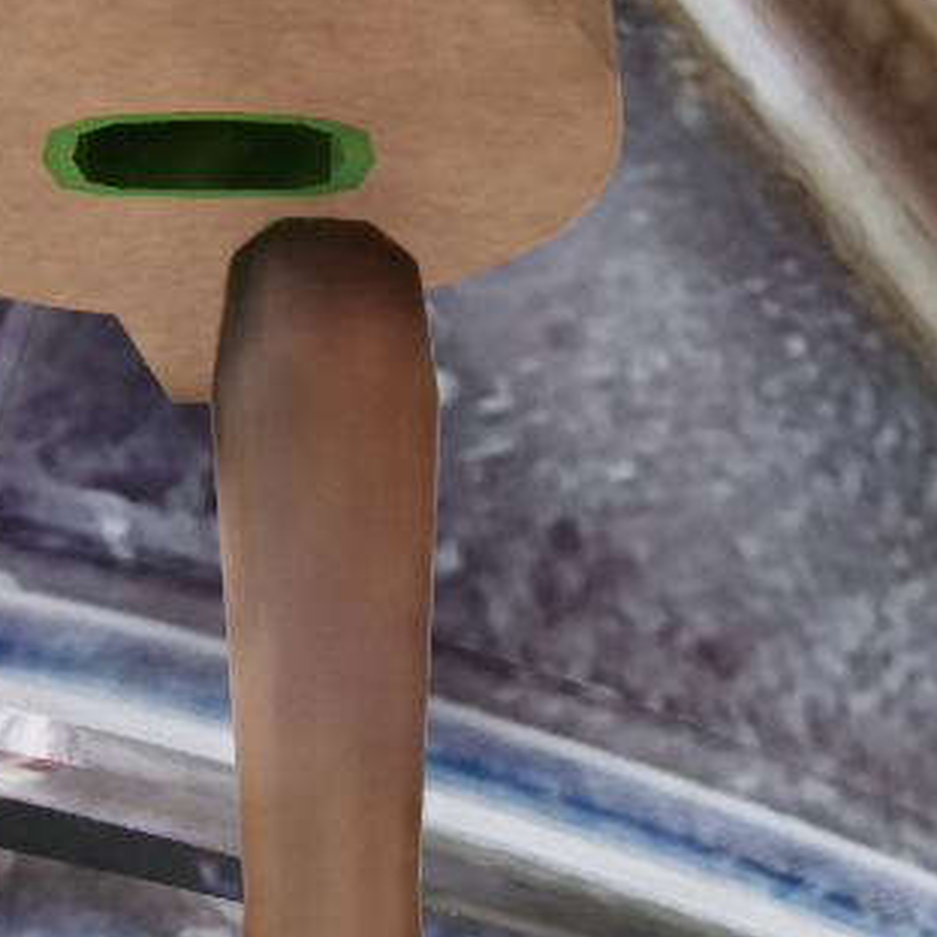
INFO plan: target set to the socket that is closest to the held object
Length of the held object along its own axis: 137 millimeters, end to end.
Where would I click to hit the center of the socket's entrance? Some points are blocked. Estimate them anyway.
[209, 156]

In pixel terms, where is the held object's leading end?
[323, 227]

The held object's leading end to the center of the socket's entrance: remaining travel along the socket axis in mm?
9 mm

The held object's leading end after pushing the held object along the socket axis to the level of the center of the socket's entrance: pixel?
[322, 149]

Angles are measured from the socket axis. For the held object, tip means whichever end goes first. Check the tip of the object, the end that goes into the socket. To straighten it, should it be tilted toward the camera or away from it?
Toward the camera

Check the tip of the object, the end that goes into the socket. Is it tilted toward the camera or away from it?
Away from it

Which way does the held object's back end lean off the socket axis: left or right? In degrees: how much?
0°

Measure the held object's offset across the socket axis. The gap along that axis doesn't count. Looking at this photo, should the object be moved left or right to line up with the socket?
It should be moved left.
